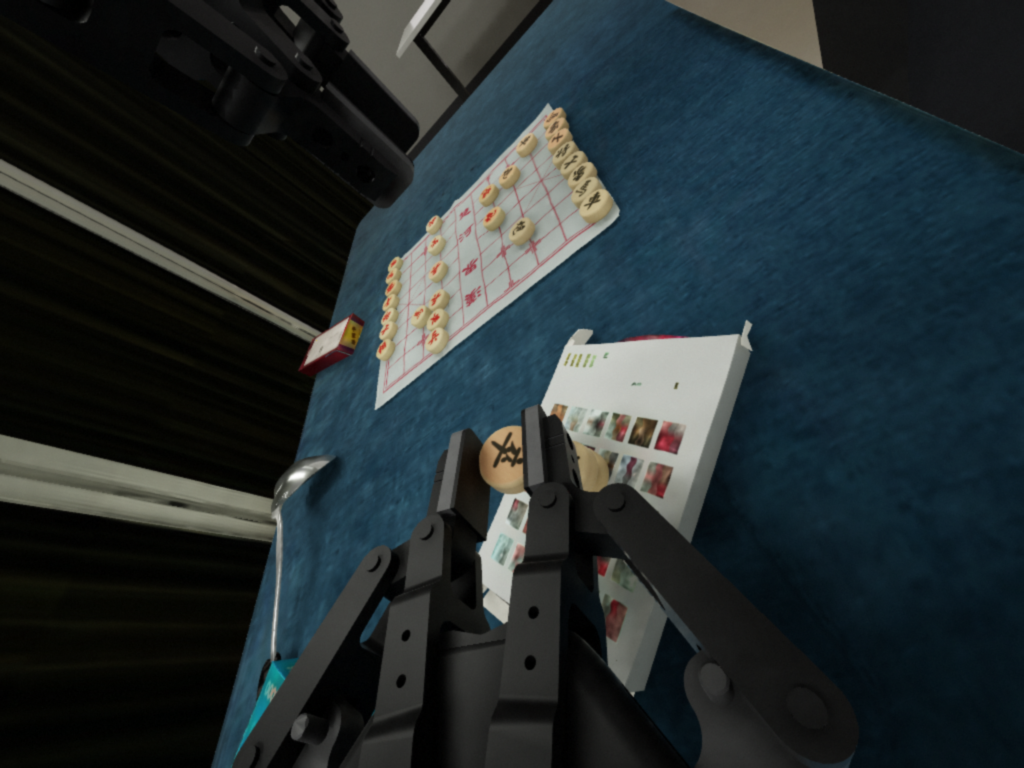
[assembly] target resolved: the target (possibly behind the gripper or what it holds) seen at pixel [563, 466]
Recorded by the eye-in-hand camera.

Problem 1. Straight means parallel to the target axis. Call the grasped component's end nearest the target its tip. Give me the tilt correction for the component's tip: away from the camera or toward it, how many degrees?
Toward the camera, 12°

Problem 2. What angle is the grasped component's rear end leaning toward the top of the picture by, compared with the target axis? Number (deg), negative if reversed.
10

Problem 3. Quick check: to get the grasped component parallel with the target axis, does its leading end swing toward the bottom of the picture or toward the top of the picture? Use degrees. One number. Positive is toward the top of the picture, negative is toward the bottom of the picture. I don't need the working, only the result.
10
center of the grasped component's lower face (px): (516, 463)
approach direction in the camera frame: [0.65, 0.43, 0.63]
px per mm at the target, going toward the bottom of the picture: 2.2
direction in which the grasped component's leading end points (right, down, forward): [0.42, 0.53, 0.74]
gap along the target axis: 2.95 cm
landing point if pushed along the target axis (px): (559, 483)
